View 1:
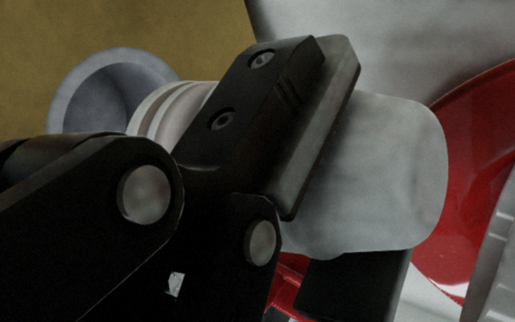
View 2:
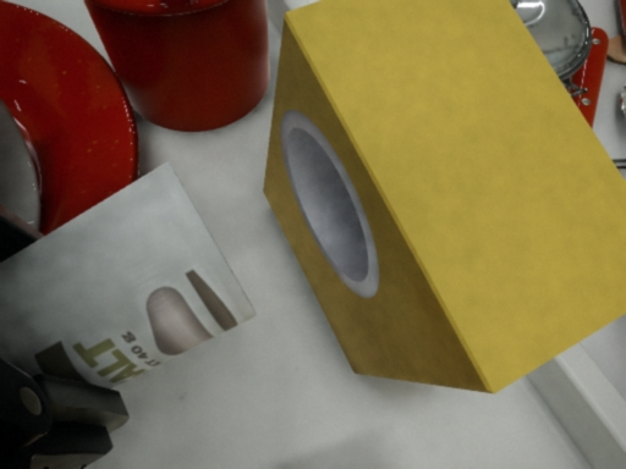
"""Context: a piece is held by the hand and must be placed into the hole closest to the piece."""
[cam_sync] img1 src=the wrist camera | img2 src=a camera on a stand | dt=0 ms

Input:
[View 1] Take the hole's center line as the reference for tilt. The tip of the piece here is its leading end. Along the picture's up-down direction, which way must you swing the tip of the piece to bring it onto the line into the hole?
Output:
Upward
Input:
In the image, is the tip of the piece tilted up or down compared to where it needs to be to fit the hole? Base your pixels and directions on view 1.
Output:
down
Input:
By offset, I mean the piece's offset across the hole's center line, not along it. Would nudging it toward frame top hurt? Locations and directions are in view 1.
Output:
No
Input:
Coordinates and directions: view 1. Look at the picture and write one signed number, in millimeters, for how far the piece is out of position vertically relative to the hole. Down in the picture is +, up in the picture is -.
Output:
+4.7 mm
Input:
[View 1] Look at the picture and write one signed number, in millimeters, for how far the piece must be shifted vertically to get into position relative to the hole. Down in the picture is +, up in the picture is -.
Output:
-4.7 mm
